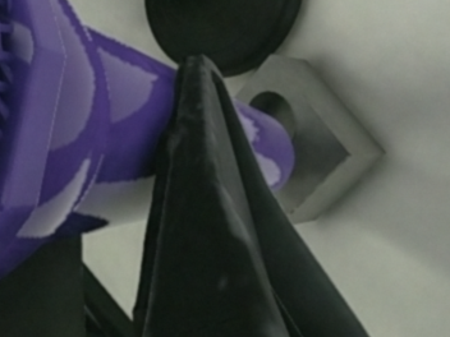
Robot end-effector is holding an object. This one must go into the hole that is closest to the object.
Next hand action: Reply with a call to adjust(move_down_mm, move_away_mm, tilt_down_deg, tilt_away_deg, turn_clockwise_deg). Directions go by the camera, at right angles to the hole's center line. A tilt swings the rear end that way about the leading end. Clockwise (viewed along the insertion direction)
adjust(-13.6, 4.7, 3, 23, 0)
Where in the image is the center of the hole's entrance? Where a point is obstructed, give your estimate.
(269, 121)
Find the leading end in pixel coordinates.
(264, 154)
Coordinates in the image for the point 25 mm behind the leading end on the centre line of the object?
(250, 152)
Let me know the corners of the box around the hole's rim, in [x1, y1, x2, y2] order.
[245, 91, 295, 153]
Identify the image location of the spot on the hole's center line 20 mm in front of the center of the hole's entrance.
(241, 121)
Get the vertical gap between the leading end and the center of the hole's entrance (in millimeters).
12.2
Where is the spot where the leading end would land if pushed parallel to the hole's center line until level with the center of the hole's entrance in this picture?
(280, 154)
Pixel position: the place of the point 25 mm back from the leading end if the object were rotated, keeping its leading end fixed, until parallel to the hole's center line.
(226, 156)
